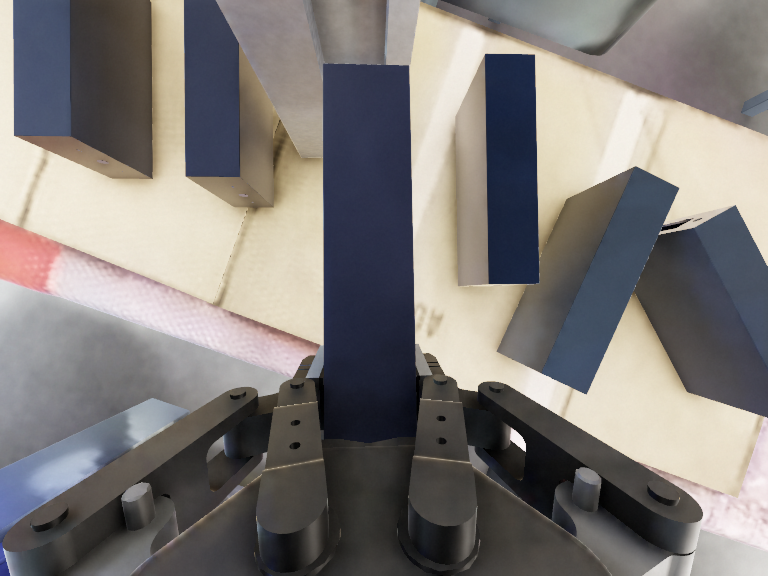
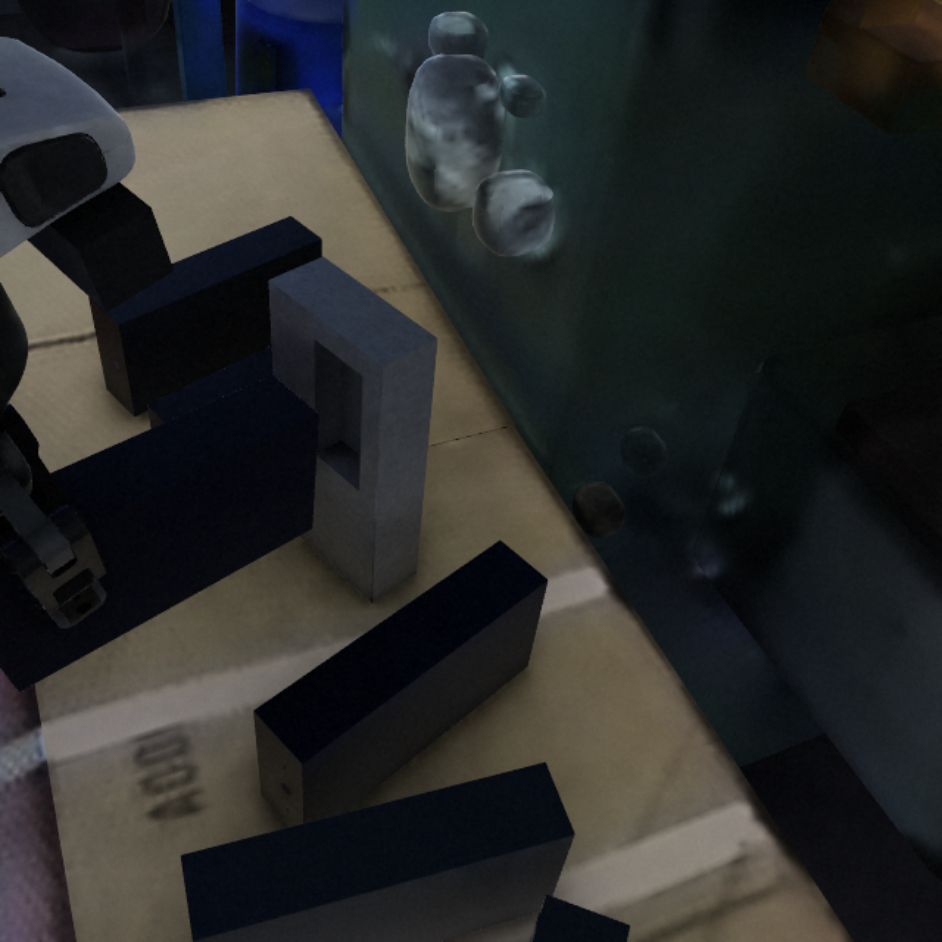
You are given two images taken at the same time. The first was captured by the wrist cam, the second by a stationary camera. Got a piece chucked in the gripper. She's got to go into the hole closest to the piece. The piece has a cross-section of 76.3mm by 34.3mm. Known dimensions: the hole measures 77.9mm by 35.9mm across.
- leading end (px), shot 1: x=366, y=120
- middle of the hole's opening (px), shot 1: x=351, y=57
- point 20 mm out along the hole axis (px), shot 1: x=352, y=95
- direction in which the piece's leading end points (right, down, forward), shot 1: [-0.02, -1.00, 0.06]
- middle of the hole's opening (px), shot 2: x=337, y=417
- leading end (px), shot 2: x=293, y=454
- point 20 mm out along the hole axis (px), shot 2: x=306, y=435
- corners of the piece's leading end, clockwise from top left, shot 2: x=273, y=374, x=319, y=414, x=313, y=528, x=271, y=489
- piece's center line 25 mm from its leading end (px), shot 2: x=251, y=475
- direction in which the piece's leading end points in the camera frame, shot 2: [0.71, -0.41, 0.58]
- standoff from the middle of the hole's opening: 33 mm
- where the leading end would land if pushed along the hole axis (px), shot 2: x=346, y=425
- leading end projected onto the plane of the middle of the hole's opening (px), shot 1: x=365, y=57
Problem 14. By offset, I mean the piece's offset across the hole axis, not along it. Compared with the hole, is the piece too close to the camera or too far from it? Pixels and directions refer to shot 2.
Too close
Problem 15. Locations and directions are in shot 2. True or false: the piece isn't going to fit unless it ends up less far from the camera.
False
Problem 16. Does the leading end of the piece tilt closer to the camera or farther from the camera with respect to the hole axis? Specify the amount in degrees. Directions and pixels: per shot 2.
1.9 degrees farther
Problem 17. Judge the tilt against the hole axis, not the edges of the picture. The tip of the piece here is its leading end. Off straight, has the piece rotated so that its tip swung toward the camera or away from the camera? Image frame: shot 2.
Away from the camera
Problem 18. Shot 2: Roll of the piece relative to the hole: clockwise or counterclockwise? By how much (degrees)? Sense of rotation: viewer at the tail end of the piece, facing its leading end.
1.2 degrees clockwise
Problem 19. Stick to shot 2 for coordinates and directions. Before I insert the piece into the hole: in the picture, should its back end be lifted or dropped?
Dropped
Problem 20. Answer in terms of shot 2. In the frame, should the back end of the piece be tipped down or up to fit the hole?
down
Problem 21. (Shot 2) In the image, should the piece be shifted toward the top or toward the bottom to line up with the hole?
Toward the top
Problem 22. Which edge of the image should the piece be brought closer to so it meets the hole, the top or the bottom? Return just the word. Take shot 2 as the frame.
top
